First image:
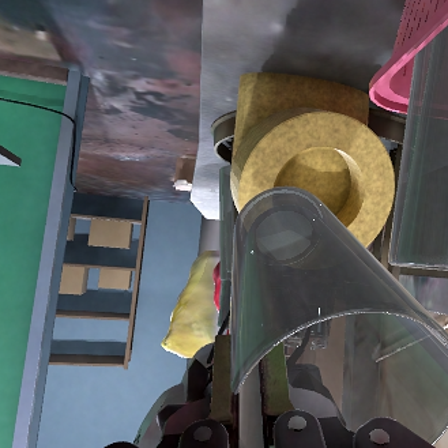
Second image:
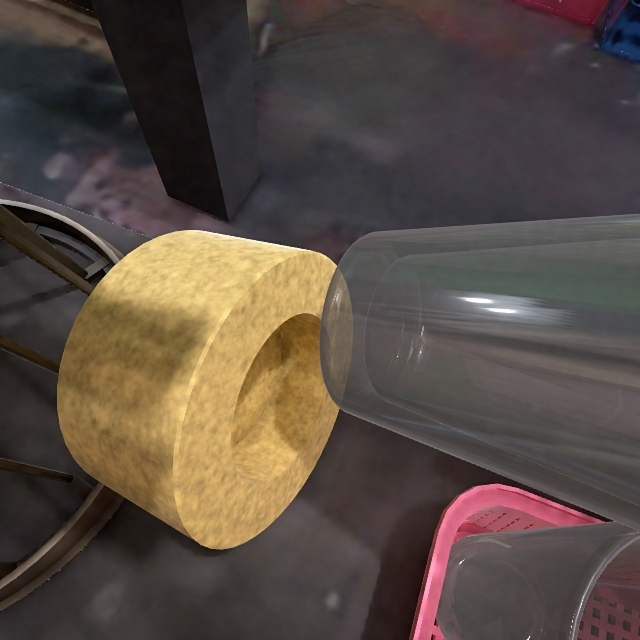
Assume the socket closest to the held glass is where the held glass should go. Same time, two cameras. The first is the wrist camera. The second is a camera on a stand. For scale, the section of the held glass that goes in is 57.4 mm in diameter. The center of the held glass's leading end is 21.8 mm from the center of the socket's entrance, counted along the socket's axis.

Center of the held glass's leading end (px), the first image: (282, 230)
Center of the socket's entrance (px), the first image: (319, 194)
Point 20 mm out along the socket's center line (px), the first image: (330, 203)
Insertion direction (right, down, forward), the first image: [-0.19, -0.26, 0.95]
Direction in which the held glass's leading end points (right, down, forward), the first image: [-0.14, -0.39, 0.91]
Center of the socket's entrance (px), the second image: (289, 398)
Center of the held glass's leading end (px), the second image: (366, 323)
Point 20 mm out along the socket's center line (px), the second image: (342, 417)
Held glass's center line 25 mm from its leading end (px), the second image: (449, 336)
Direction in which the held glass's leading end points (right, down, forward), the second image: [-0.83, -0.14, 0.54]
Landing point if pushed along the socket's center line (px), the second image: (304, 307)
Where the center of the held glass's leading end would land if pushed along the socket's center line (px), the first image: (274, 218)
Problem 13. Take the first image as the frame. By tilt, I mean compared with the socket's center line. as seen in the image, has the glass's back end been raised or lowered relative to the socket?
it's been lowered.
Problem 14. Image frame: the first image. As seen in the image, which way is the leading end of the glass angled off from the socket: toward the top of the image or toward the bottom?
top
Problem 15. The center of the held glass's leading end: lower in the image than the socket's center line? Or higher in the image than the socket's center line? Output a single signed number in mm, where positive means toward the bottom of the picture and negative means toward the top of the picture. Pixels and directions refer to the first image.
14
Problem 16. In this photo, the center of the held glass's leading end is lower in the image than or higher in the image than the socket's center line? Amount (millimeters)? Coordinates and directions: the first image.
14 mm lower
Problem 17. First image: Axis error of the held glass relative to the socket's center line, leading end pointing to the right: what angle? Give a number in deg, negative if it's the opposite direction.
3
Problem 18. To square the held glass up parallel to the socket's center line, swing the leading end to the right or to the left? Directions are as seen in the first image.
Left
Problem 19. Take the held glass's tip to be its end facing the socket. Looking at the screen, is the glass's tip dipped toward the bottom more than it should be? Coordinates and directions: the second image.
Yes
